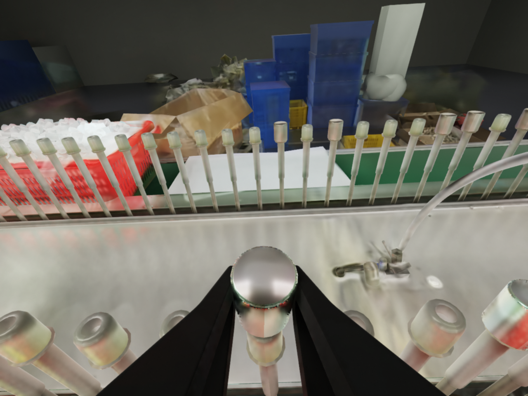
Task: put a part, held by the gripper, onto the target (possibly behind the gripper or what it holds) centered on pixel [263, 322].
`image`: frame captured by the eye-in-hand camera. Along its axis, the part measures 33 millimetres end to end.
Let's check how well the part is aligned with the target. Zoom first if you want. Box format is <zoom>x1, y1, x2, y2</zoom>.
<zoom>190, 216, 370, 396</zoom>
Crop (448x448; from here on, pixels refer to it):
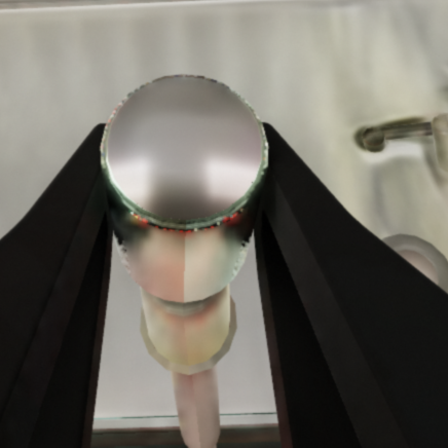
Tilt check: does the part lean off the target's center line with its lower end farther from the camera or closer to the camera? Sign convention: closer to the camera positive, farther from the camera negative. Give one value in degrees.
-7.7
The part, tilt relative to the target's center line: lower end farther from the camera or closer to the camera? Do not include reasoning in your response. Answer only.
farther
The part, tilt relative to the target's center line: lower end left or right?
left
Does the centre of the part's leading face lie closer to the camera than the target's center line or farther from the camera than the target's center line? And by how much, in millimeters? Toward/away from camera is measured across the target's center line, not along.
6 mm closer
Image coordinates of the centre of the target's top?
(182, 265)
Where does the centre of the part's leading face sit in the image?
(182, 226)
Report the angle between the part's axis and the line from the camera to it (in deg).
21.1
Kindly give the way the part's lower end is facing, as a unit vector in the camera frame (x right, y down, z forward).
[-0.01, 0.72, 0.69]
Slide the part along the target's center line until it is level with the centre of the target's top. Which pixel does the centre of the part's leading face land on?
(189, 292)
